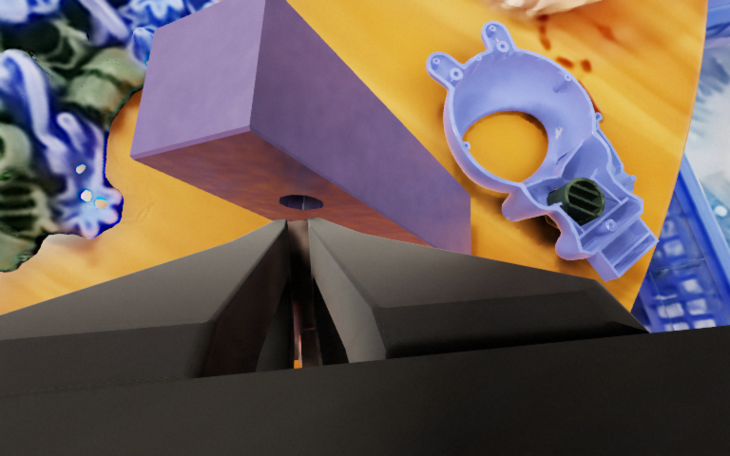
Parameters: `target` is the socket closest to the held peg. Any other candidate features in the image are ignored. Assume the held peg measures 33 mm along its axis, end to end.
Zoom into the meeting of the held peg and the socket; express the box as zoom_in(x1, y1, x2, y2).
zoom_in(160, 120, 390, 350)
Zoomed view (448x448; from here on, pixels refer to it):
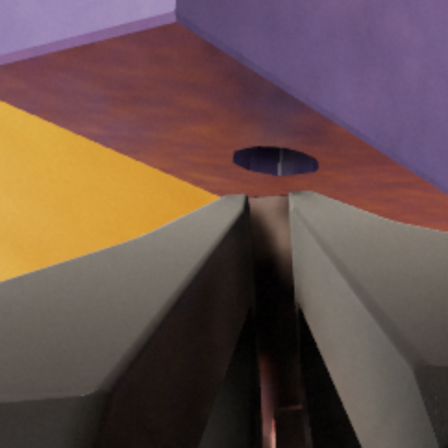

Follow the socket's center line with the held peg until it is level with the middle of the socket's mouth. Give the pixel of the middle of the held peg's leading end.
x=272, y=161

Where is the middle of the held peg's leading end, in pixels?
x=269, y=196

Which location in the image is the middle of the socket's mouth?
x=275, y=161

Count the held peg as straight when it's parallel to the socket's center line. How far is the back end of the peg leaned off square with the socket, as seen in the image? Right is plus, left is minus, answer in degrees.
9°

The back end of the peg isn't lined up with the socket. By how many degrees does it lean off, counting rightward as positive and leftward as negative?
+9°

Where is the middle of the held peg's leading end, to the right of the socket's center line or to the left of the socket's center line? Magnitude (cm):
left, 0.03 cm

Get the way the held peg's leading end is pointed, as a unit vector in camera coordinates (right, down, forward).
[-0.06, -1.00, -0.04]

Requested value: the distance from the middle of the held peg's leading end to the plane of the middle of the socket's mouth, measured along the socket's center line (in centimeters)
0.42 cm

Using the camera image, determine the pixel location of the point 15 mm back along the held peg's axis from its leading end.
x=277, y=327

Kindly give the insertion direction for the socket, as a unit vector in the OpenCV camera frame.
[0.05, -0.96, 0.28]

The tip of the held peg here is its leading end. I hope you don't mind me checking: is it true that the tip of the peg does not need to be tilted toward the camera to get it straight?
Yes

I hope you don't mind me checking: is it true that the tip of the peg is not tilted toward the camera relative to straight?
No
